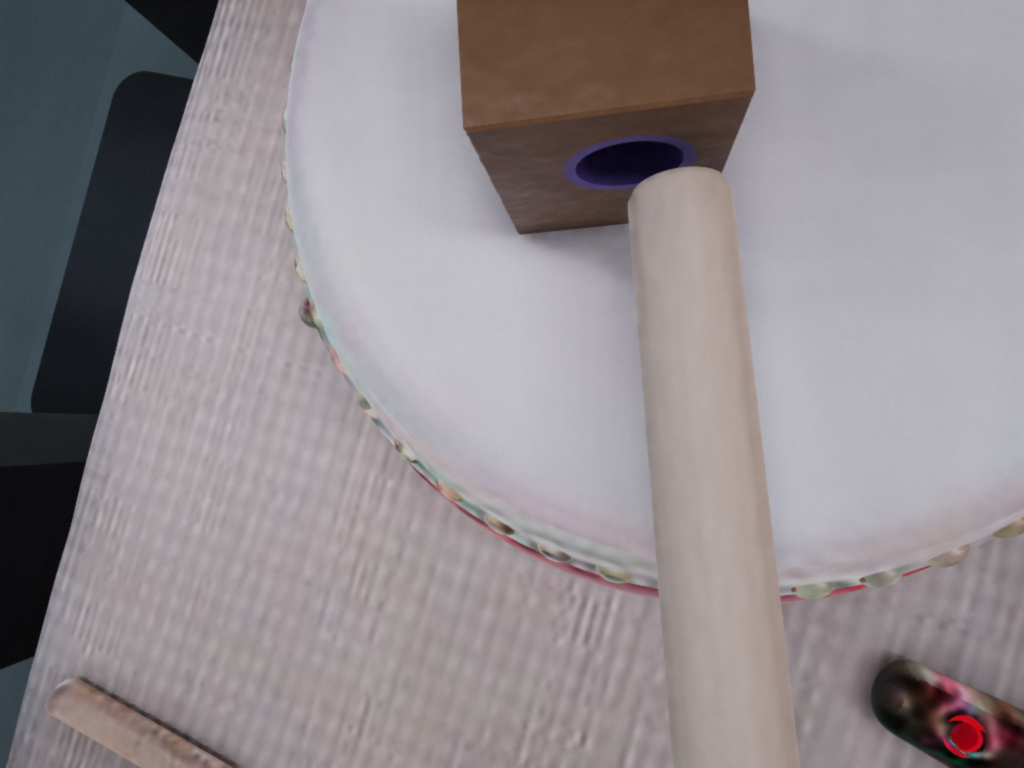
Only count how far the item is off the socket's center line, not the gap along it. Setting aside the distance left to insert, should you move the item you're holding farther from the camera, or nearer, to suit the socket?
Farther
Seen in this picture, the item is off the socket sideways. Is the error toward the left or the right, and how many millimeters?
Toward the right, 7.2 mm
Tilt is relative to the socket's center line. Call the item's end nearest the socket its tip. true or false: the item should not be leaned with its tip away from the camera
true
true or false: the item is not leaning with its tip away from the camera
false
